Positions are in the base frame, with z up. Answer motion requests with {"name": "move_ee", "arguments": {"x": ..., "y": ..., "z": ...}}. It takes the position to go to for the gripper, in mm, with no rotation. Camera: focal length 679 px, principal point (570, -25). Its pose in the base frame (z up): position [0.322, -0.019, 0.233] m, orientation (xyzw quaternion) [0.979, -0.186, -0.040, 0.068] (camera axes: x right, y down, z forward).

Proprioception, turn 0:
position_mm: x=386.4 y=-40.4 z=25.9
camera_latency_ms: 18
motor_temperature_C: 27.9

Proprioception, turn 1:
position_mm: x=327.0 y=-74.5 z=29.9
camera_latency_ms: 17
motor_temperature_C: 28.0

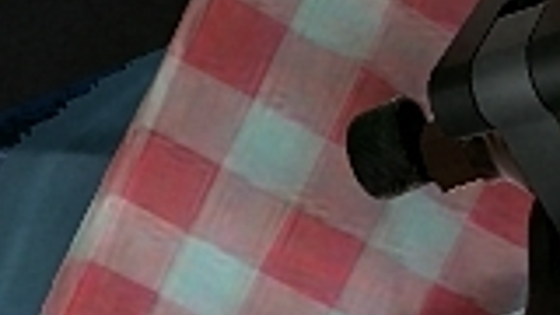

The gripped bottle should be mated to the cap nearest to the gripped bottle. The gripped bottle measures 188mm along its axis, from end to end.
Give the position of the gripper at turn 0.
x=386.4 y=-40.4 z=25.9
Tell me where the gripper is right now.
x=327.0 y=-74.5 z=29.9
